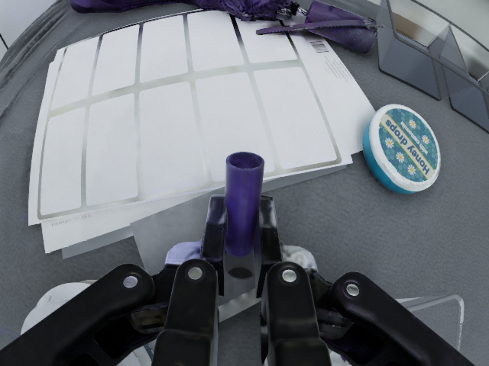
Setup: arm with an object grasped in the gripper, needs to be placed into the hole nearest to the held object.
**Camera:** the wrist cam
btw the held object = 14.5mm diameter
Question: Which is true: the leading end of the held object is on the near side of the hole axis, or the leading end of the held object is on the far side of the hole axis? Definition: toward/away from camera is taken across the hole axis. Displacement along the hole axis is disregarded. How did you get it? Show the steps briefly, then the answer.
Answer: Leading end at (239, 245), hole at (241, 261)
Gap along the axis ≈ 3.1 mm
Pushed straight in, it lands at (239, 248)
Its miss has a component of 13.1 px to the far side
Scale that way ≈ 1.89 px/mm
Offset = 13.1 / 1.89 = 6.9 mm
Answer: far side

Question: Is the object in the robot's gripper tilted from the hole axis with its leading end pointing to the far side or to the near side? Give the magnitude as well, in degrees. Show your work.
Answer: Leading end at (239, 245)
30 mm back along its center line: (242, 194)
If it were straight, that would be at (242, 207)
The difference has a component of 15.3 px to the far side
At about 2.06 px/mm, that's 15.3 / 2.06 = 7.4 mm
Its tail end leans asin(7.4 / 30) = 14° that way, so its leading end points to the near side
Answer: 14° to the near side
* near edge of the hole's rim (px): (240, 278)
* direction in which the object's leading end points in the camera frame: [-0.06, 0.83, 0.55]
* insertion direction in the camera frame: [-0.05, 0.67, 0.74]
